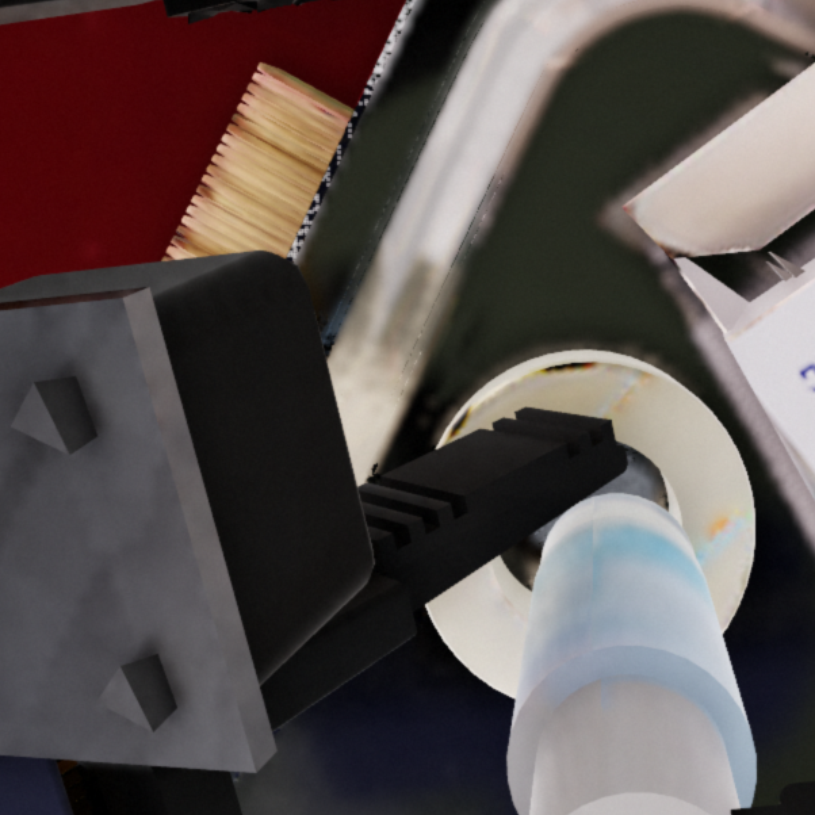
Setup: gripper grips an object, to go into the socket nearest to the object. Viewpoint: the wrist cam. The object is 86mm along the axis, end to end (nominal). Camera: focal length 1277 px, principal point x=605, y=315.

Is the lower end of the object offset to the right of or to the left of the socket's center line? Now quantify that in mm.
right, 4.3 mm
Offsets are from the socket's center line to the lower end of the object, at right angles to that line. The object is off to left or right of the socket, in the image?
Right
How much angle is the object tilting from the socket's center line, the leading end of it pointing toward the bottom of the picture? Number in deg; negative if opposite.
-1
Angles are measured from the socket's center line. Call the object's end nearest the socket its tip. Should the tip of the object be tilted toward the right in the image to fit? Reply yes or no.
no
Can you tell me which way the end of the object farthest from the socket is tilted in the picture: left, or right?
Left
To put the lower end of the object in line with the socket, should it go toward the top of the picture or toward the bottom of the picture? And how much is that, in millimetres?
up, 4.0 mm
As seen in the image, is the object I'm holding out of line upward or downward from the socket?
downward
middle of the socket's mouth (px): x=585, y=537
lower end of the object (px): x=618, y=570
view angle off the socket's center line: 13°
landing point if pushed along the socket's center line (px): x=617, y=565
